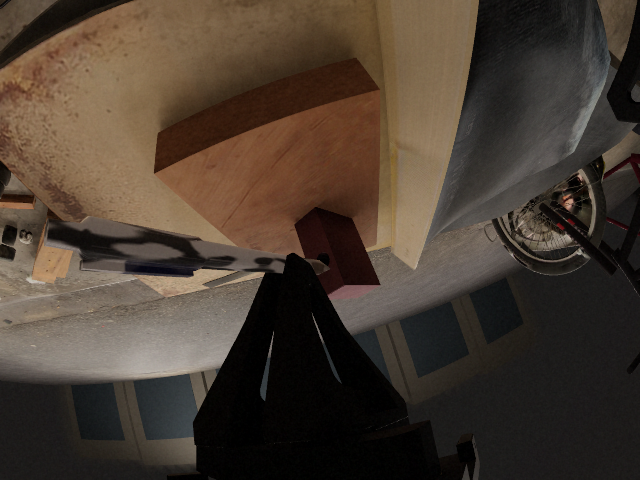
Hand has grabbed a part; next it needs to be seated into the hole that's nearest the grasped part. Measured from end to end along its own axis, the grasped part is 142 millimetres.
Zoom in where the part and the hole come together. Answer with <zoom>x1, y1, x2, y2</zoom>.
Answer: <zoom>270, 210, 370, 310</zoom>
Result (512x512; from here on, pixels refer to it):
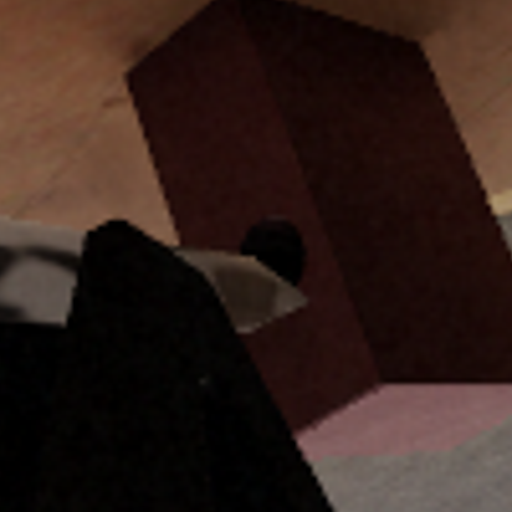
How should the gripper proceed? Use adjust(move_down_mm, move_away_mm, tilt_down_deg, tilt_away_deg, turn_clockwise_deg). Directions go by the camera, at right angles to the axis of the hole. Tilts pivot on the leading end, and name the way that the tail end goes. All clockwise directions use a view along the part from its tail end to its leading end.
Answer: adjust(-4.2, 7.8, 1, 15, 0)
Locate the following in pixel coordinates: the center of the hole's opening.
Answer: (271,260)
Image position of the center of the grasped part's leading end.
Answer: (304,300)
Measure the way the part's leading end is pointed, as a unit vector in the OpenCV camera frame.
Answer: [0.43, 0.13, 0.89]
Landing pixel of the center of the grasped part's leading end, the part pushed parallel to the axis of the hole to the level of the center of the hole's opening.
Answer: (318,301)
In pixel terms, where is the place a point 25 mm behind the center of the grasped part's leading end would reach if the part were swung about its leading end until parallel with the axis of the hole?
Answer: (147,287)
